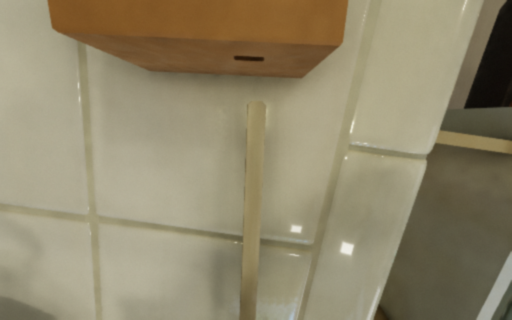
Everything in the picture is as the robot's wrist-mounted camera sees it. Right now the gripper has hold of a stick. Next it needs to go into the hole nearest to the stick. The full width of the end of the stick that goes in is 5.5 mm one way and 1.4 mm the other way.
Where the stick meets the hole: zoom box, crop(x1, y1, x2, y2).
crop(150, 0, 370, 220)
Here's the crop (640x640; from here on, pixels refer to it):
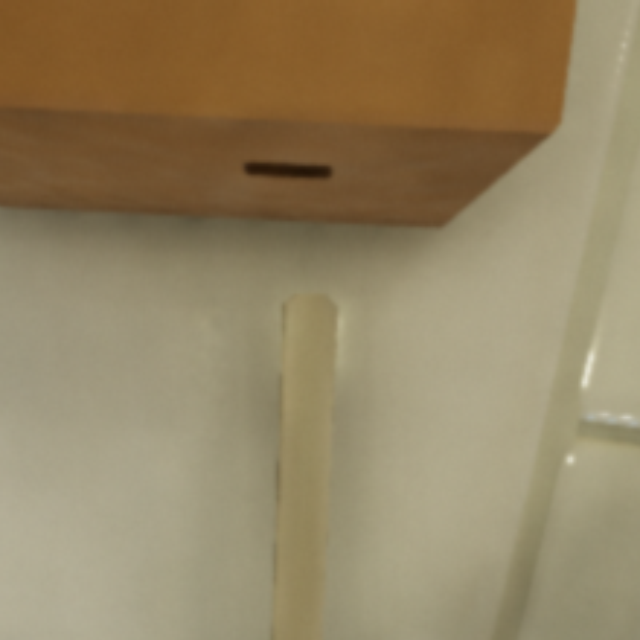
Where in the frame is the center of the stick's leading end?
(311,294)
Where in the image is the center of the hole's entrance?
(288,170)
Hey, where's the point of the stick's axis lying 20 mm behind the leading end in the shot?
(300,499)
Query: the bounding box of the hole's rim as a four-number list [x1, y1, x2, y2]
[243, 162, 333, 178]
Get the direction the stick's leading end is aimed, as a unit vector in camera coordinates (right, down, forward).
[0.05, -0.99, -0.14]
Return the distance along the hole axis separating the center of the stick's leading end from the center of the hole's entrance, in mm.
10.7
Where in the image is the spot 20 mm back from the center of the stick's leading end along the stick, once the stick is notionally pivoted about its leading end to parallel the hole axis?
(302,495)
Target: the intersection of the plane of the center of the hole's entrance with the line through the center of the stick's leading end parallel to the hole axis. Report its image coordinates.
(316,172)
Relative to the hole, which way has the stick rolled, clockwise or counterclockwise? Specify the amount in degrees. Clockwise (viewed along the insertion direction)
6 degrees clockwise
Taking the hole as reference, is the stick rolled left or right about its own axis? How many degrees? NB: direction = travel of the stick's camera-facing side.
6 degrees right
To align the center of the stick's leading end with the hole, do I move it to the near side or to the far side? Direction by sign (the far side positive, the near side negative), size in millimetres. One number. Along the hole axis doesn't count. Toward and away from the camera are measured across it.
-0.1
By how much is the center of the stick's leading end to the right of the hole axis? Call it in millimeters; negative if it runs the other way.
2.6
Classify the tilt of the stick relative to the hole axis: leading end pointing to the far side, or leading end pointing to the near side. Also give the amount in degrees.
5 degrees to the far side
